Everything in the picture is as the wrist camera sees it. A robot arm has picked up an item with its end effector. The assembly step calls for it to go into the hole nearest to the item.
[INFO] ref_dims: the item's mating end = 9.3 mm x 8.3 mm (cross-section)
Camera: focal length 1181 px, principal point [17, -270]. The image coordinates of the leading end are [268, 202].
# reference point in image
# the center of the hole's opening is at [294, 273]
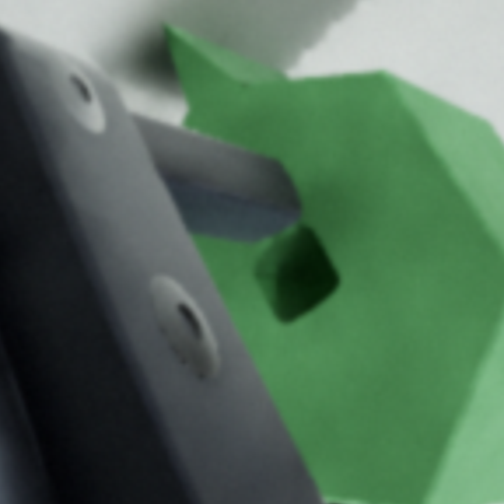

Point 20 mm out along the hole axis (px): [214, 258]
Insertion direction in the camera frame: [0.62, 0.40, 0.68]
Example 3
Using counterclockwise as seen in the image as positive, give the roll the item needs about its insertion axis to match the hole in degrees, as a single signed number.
6.5
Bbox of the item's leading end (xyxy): [232, 164, 306, 241]
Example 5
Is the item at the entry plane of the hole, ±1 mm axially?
No
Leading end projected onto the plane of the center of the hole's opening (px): [295, 209]
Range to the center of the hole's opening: 16.8 cm
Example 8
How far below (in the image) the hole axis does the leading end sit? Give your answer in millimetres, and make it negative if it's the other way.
-7.5
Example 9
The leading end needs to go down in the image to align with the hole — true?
Yes
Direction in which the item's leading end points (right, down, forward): [0.52, 0.40, 0.75]
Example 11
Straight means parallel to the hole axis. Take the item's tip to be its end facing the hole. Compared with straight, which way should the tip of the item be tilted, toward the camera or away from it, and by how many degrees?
Toward the camera, 7.3°
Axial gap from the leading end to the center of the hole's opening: 7.3 mm
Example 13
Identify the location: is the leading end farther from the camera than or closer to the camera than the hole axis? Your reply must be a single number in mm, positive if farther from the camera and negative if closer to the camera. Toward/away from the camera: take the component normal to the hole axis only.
0.9
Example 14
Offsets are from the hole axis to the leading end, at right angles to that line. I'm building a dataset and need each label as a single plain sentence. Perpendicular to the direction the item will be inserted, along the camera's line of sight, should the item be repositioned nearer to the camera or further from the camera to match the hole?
It should be repositioned nearer to the camera.
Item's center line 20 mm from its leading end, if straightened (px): [184, 180]
